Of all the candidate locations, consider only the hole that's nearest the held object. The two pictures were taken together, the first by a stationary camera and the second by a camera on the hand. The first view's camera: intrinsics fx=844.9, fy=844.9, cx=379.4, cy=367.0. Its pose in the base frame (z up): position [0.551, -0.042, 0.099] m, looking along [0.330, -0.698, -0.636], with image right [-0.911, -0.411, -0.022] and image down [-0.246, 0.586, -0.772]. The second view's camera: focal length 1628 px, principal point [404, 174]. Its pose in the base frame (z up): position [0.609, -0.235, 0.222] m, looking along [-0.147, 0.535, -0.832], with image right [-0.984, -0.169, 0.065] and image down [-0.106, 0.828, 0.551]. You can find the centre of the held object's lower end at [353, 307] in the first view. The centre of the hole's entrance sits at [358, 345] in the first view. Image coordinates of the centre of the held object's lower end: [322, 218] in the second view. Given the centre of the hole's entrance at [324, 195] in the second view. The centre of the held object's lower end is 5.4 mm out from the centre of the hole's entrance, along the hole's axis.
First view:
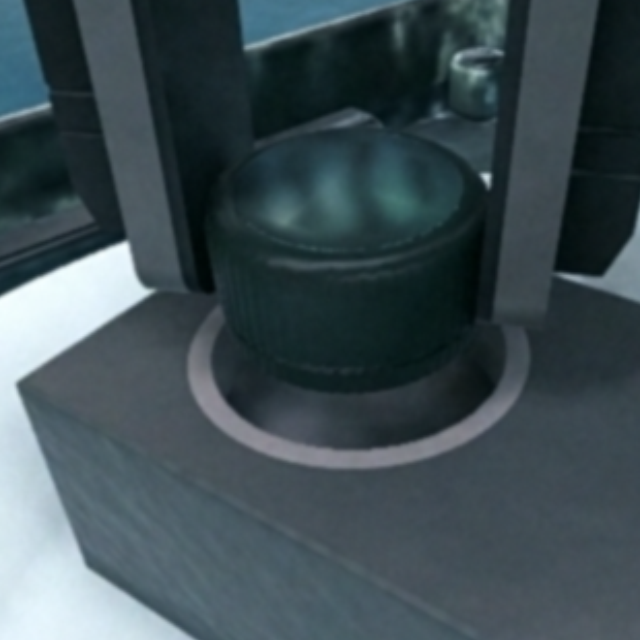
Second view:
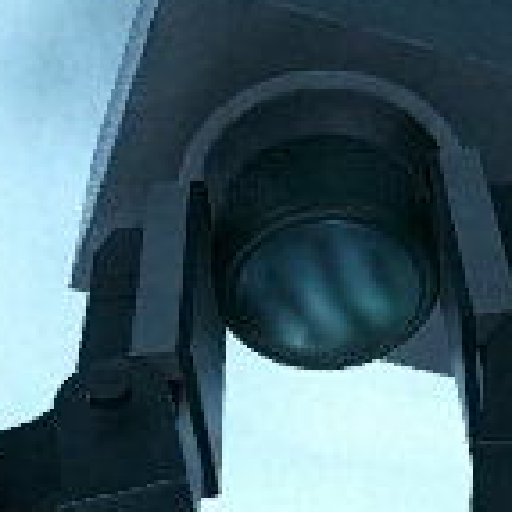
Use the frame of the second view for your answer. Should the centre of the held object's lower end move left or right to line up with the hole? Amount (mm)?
Right, 0.4 mm
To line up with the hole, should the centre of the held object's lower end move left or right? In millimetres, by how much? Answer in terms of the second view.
Right, 0.4 mm
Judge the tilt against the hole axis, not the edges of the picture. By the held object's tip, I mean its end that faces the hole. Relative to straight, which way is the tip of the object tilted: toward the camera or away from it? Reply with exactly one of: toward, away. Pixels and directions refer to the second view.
toward
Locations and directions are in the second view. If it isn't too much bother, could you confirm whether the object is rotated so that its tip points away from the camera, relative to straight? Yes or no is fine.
No
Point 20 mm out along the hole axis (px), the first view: [351, 190]
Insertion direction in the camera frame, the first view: [0.02, 0.77, 0.64]
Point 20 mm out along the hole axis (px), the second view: [328, 283]
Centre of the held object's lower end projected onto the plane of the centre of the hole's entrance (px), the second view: [321, 195]
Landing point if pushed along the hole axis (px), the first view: [355, 345]
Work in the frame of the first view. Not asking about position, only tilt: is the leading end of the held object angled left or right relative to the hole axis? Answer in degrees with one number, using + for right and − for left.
0
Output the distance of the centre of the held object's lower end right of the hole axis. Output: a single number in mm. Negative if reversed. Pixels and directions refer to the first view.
-0.4
